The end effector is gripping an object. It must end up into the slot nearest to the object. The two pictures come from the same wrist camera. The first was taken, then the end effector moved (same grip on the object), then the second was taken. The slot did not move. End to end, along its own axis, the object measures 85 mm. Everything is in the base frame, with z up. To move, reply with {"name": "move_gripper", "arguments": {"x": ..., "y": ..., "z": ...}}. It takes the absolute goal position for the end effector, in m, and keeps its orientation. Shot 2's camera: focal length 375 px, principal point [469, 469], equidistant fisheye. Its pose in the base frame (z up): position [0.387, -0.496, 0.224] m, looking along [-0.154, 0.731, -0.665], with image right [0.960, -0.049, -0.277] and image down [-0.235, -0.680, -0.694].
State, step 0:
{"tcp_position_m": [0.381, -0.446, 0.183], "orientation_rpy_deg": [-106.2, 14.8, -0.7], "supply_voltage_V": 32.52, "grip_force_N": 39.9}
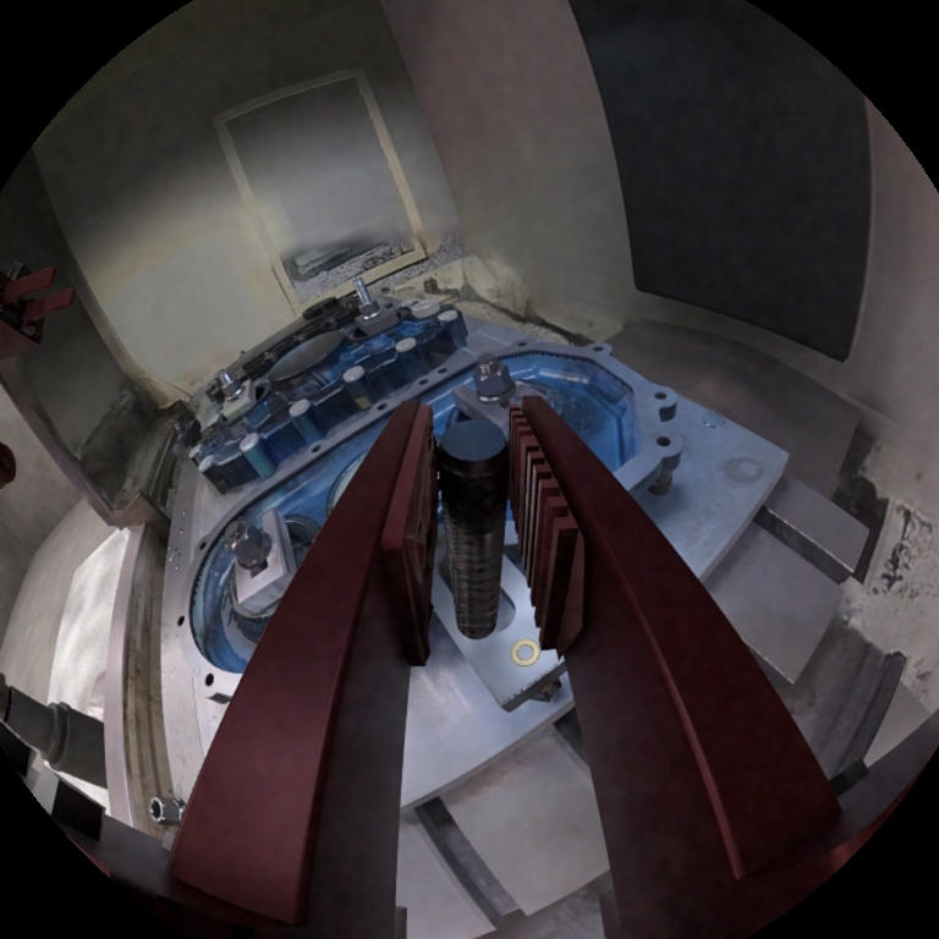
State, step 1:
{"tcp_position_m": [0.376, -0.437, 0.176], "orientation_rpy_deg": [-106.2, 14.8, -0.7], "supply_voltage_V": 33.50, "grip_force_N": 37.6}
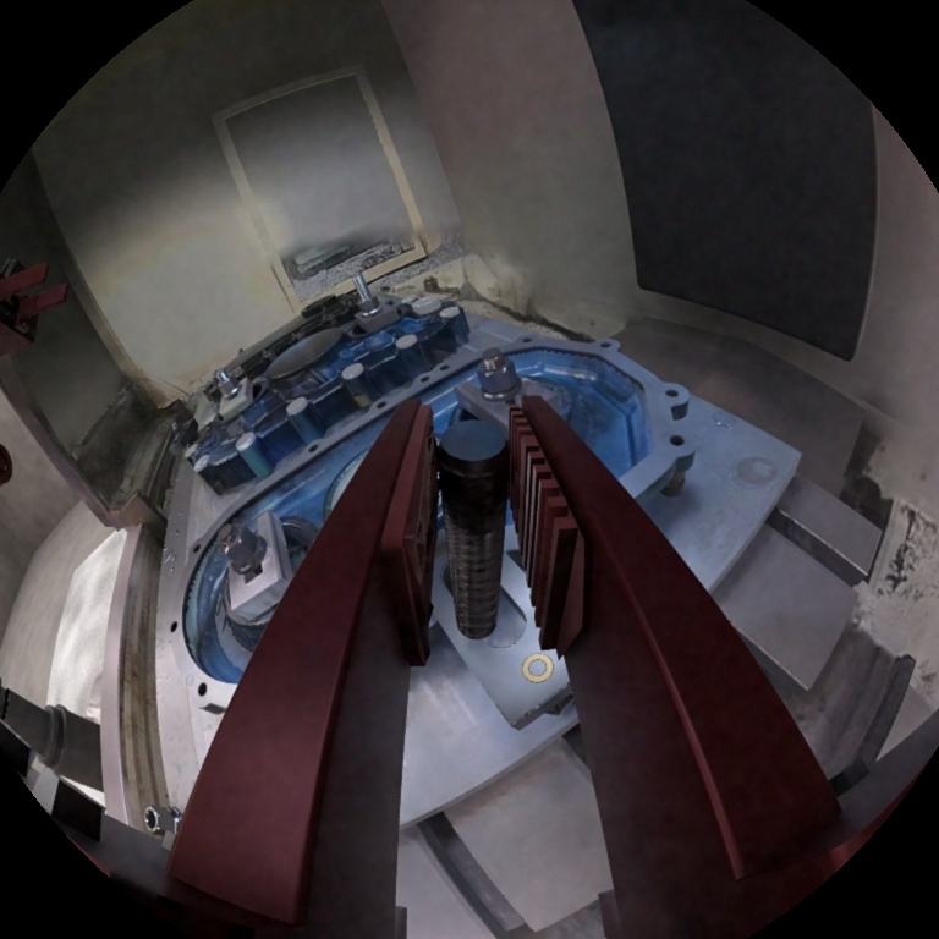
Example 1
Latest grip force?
37.6 N
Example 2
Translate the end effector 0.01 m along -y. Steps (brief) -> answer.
Now at [0.376, -0.437, 0.176]
Move by [0.000, -0.010, 0.000]
x: 0.376 + 0.000 = 0.376
y: -0.437 - 0.010 = -0.447
z: 0.176 + 0.000 = 0.176
=> {"name": "move_gripper", "arguments": {"x": 0.376, "y": -0.447, "z": 0.176}}
